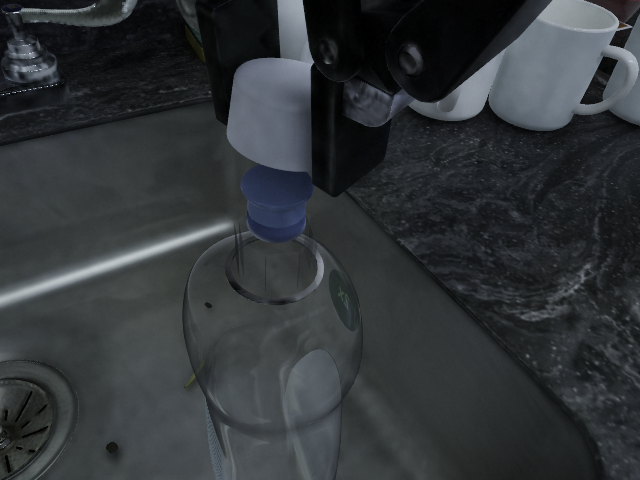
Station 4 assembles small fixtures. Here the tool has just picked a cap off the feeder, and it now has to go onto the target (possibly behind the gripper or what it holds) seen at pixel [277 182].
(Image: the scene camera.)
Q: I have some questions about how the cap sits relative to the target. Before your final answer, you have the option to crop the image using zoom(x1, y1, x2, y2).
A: zoom(230, 0, 460, 230)
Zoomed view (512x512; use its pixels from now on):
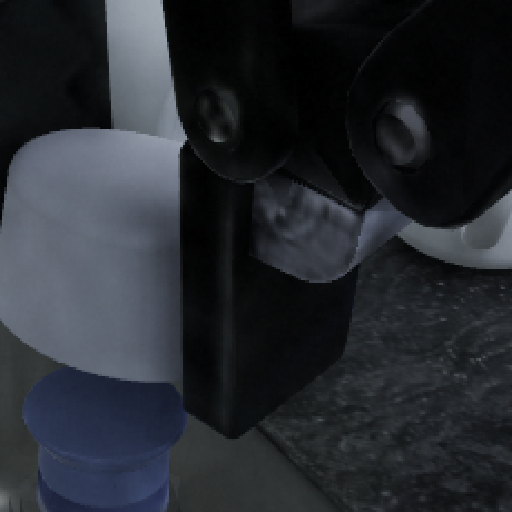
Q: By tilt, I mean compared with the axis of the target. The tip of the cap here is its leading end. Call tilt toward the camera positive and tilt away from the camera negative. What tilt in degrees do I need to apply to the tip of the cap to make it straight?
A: -4°
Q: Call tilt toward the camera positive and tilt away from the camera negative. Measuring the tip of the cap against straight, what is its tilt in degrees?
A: +4°
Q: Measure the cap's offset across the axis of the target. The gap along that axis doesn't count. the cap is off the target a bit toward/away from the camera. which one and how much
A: away, 7.8 mm
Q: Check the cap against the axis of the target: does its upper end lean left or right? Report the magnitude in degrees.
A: Right, 7°
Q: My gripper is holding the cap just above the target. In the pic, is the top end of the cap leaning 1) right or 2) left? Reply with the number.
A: 1
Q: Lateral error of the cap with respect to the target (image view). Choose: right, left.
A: Right
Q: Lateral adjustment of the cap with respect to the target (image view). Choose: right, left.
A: Left
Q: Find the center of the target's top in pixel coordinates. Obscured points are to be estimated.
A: (106, 406)
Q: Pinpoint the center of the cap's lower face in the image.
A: (120, 313)
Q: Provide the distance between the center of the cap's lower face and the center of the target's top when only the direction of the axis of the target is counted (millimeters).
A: 8.8 mm
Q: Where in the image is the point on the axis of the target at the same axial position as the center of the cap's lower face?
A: (108, 348)
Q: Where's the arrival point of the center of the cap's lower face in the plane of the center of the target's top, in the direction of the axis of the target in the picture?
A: (118, 370)
